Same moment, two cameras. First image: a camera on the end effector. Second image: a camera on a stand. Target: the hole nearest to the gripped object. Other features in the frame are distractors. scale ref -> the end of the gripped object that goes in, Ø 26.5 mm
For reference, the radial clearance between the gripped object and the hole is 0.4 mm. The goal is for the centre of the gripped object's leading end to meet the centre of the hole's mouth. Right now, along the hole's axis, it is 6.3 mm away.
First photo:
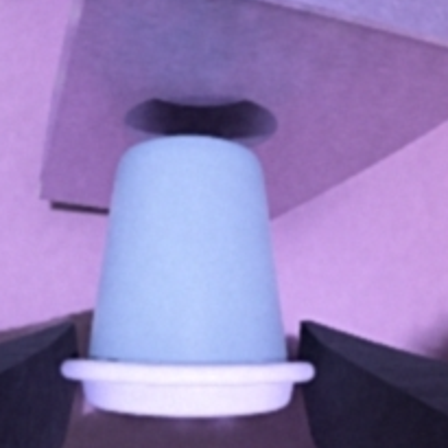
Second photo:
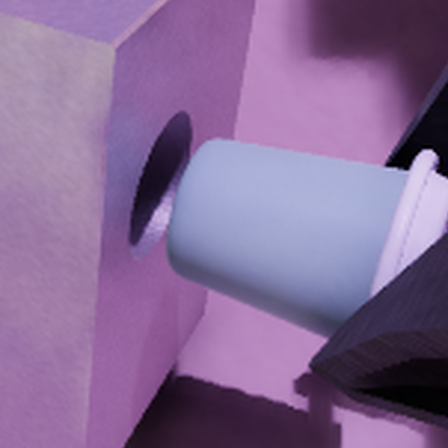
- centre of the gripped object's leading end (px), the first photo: (189, 161)
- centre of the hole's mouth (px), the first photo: (200, 127)
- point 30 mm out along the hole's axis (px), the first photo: (196, 298)
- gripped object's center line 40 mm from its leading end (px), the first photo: (187, 398)
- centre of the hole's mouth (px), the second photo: (161, 186)
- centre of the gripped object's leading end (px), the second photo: (190, 205)
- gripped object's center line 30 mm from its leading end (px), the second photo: (359, 254)
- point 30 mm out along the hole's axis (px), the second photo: (324, 239)
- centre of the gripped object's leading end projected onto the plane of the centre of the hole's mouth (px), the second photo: (157, 194)
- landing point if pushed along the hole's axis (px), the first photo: (190, 128)
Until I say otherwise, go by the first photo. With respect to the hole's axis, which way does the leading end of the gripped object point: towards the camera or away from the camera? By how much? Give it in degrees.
away, 2°
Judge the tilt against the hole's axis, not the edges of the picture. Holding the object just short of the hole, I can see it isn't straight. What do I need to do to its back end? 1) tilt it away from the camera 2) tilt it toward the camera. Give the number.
1
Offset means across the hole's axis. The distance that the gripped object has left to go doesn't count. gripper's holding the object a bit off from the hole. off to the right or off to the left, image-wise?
to the left
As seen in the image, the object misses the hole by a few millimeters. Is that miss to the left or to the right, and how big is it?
To the left, 2 mm
